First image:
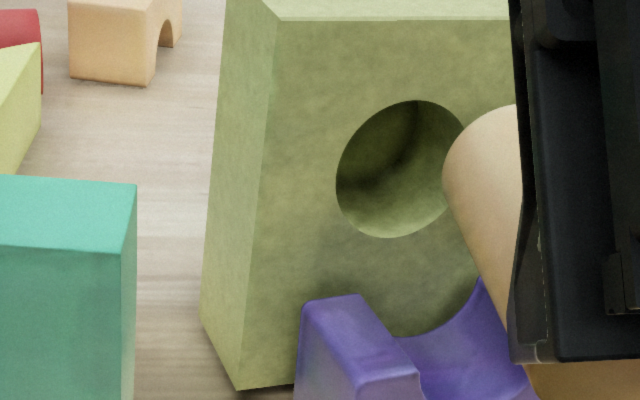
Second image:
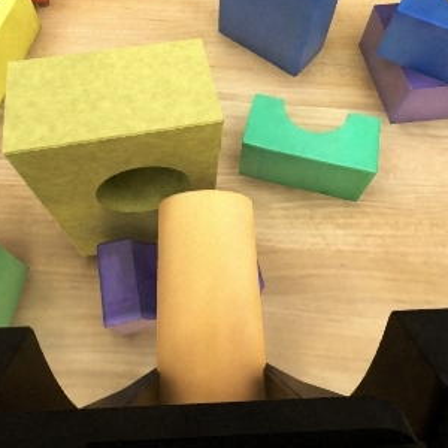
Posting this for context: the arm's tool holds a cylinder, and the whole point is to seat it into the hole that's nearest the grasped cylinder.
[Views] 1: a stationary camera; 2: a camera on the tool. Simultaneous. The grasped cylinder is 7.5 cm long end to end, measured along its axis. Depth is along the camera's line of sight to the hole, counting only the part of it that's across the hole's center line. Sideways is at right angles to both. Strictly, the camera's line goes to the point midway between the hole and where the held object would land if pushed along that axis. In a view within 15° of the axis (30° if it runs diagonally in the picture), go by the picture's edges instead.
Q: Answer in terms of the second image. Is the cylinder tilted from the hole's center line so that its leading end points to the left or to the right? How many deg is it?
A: 10° right
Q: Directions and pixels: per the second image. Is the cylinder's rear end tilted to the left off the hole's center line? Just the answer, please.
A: yes
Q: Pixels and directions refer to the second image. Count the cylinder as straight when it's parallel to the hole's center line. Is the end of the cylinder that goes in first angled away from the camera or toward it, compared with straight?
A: toward
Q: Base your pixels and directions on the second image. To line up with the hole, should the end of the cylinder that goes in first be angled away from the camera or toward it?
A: away
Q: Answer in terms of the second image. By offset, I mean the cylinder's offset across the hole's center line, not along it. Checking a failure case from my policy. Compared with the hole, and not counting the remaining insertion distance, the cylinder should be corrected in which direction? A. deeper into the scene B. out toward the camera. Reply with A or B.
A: A
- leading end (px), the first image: (507, 165)
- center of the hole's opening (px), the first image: (403, 171)
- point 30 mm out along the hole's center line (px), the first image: (451, 222)
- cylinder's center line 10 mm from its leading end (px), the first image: (519, 186)
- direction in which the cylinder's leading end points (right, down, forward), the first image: [-0.17, -0.58, 0.80]
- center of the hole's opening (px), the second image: (144, 191)
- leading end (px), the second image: (205, 204)
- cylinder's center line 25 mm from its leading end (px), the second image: (206, 266)
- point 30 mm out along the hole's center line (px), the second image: (153, 258)
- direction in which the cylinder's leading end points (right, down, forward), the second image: [-0.03, -0.91, 0.41]
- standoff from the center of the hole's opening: 14 mm
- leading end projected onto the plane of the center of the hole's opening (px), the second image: (198, 174)
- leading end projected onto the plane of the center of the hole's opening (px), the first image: (483, 143)
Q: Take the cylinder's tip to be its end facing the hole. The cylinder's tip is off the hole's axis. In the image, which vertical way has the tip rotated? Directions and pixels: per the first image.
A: Up
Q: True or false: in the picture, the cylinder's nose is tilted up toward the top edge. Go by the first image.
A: True
